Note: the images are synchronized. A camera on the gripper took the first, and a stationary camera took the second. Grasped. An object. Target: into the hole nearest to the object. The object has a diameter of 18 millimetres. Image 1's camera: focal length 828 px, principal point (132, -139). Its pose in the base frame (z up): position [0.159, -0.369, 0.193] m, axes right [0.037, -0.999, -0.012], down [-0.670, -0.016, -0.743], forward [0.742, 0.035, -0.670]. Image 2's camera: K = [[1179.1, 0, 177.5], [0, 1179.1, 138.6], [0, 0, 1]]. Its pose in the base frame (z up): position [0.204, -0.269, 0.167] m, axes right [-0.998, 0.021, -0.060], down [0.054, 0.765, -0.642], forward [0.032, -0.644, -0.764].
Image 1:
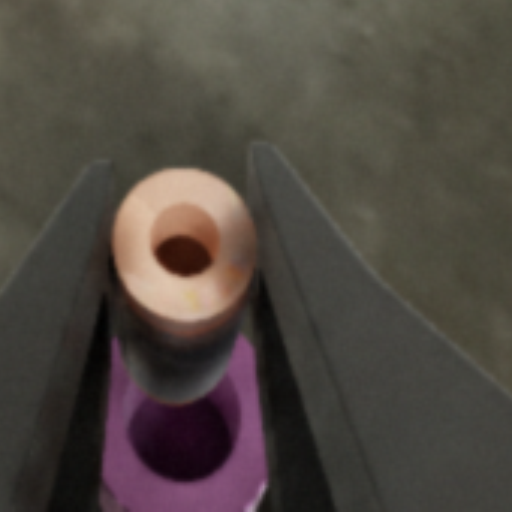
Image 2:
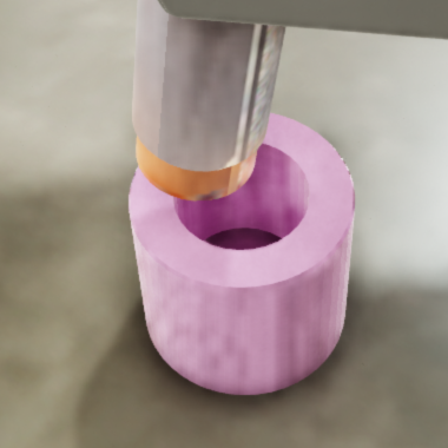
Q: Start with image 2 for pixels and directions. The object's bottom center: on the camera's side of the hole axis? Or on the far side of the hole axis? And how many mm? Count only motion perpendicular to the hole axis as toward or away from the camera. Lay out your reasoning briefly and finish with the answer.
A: Image 2: bottom at (195, 155), hole at (241, 193)
Image 1: bottom at (173, 347), hole at (181, 410)
Let g be the gap along the axis, d the offset away from image 2's camera, and s the offset to the right in image 2
s ≈ -6.1 mm
In image 2 it looks 5.4 mm out along the axis: 0.61 g + 0.79 d + 0.02 s = 5.4
In image 1 it looks -2.3 mm across the axis (right is positive): 0.99 d + 0.12 s = -2.3
Solving: g = 11.1 mm, d = -1.6 mm
=> 1.6 mm to the camera's side
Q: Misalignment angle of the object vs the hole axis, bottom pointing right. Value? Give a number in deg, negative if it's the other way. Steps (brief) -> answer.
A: Bottom at (195, 155)
20 mm back along its center line: (207, 53)
If it were straight, that would be at (187, 54)
The difference has a component of 19.5 px right
At about 8.03 px/mm, that's 19.5 / 8.03 = 2.4 mm
Its back end leans asin(2.4 / 20) = 7° that way, so its bottom points left
=> -7
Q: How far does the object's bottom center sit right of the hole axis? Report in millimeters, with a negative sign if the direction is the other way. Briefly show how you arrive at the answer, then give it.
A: Bottom at (195, 155), hole at (241, 193)
Gap along the axis ≈ 11.2 mm
Pushed straight in, it lands at (199, 204)
Its miss has a component of 42.3 px left
Scale that way ≈ 6.89 px/mm
Offset = 42.3 / 6.89 = 6.1 mm
=> -6.1
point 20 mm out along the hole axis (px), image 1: (185, 371)
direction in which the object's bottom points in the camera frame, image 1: [0.02, 0.66, 0.75]
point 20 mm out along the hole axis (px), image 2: (238, 101)
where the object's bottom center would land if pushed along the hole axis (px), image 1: (172, 369)
